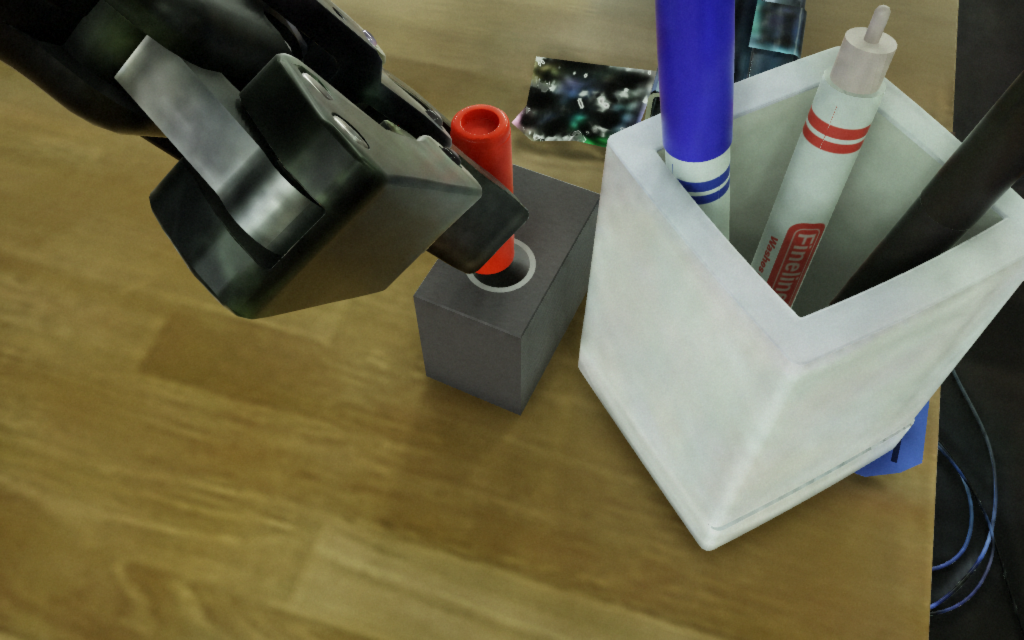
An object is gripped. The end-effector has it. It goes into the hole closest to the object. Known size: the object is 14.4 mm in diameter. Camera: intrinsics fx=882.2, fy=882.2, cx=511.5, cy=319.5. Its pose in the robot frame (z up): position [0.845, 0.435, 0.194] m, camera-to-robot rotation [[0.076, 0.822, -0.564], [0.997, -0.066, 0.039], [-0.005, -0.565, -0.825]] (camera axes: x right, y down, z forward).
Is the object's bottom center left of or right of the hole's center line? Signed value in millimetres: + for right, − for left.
-3.4
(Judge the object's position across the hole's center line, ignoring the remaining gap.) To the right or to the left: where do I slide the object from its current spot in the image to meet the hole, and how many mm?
To the right, 3.4 mm
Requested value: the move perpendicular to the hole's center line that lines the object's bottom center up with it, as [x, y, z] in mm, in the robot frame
[-1.4, 3.4, 0.0]
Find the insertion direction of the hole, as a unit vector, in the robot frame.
[0.00, 0.00, -1.00]
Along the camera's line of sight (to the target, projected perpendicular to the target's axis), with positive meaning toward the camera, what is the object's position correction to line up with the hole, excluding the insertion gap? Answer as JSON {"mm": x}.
{"mm": -1.5}
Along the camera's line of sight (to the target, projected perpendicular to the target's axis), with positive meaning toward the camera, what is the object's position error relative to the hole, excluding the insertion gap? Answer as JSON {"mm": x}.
{"mm": 1.5}
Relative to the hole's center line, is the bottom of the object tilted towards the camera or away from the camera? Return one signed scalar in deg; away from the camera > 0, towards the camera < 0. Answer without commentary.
-3
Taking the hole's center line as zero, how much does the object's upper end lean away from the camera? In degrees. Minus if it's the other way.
3
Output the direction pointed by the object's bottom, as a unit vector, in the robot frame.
[0.05, 0.00, -1.00]
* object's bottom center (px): [487, 254]
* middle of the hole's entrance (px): [500, 263]
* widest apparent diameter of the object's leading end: 54 px
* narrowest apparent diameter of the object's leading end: 40 px
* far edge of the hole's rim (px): [499, 240]
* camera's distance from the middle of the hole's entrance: 24.1 cm
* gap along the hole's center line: 6.1 mm
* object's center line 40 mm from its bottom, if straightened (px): [482, 144]
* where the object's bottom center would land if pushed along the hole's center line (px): [487, 268]
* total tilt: 3°
